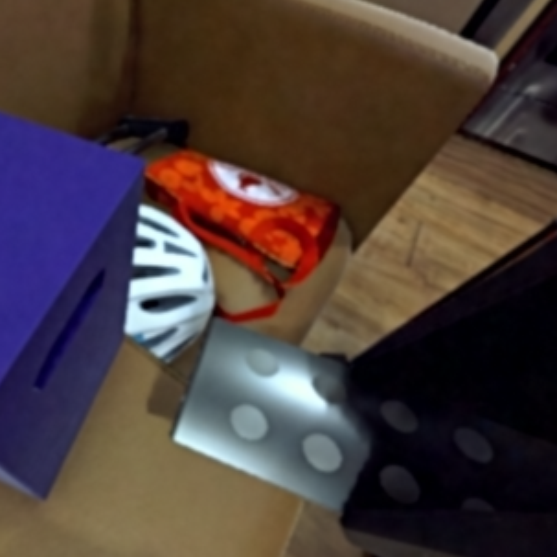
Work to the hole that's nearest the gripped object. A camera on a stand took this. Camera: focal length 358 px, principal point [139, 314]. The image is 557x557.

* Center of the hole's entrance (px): [73, 324]
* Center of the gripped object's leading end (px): [191, 373]
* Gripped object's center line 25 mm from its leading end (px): [299, 417]
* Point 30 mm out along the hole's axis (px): [200, 375]
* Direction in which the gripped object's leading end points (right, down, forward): [-0.92, -0.36, 0.14]
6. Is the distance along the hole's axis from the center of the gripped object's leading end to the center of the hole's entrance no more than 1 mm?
No
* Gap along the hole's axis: 0.028 m
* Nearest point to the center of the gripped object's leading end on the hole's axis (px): [193, 373]
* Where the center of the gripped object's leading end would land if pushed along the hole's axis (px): [78, 328]
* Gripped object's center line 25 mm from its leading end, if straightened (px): [299, 416]
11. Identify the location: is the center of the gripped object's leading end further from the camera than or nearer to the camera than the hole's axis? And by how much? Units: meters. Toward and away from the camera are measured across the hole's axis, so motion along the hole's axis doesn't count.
0.005 m further
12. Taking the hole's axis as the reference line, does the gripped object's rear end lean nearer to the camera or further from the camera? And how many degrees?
1° nearer
